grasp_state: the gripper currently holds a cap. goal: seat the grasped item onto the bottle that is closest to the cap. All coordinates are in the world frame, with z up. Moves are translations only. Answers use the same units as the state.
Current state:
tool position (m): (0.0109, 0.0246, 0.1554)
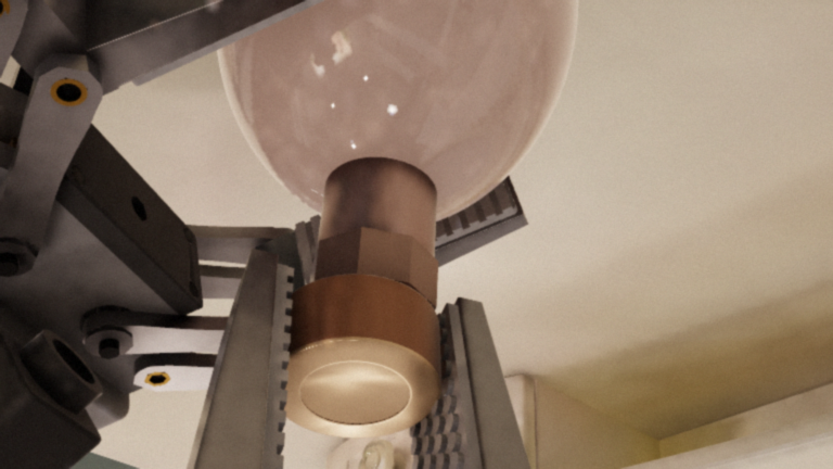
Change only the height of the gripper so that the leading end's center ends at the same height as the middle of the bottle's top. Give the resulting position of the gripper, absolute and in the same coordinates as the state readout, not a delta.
(0.0109, 0.0246, 0.1520)

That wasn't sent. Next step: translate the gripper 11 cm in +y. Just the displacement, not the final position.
(0.0000, 0.1100, 0.0000)
